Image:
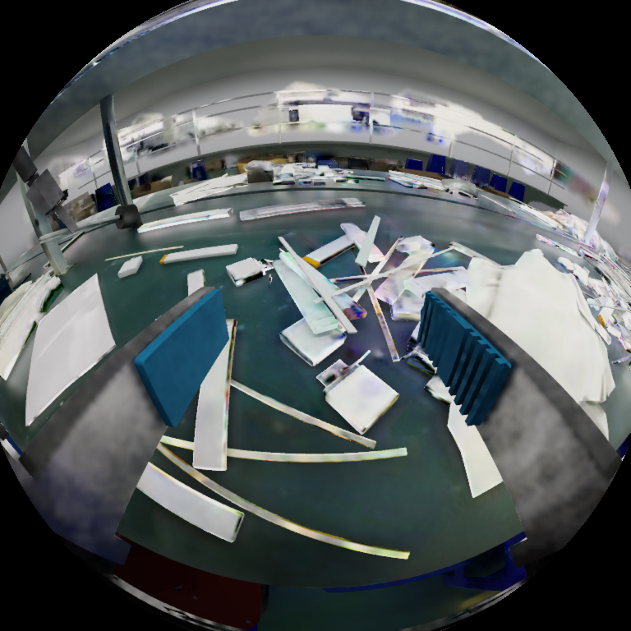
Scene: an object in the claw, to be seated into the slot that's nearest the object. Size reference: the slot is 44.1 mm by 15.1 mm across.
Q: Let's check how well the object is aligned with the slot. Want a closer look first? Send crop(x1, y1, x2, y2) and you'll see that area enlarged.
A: crop(50, 170, 150, 270)
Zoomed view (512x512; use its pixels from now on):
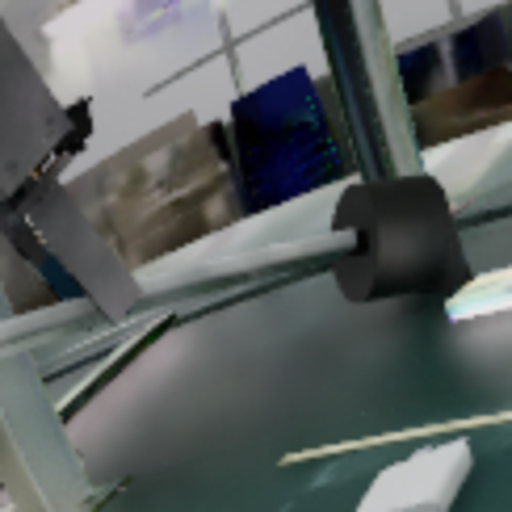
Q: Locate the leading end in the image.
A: (340, 245)
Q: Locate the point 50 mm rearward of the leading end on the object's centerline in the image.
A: (268, 262)
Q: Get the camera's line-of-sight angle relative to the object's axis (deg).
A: 62 deg
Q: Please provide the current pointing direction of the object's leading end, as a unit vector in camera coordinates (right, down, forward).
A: [0.26, -0.42, 0.87]
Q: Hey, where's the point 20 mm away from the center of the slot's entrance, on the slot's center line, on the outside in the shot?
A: (324, 249)
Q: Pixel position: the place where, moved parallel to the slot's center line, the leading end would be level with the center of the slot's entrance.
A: (351, 243)
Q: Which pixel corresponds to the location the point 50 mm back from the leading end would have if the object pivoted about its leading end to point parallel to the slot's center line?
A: (266, 260)
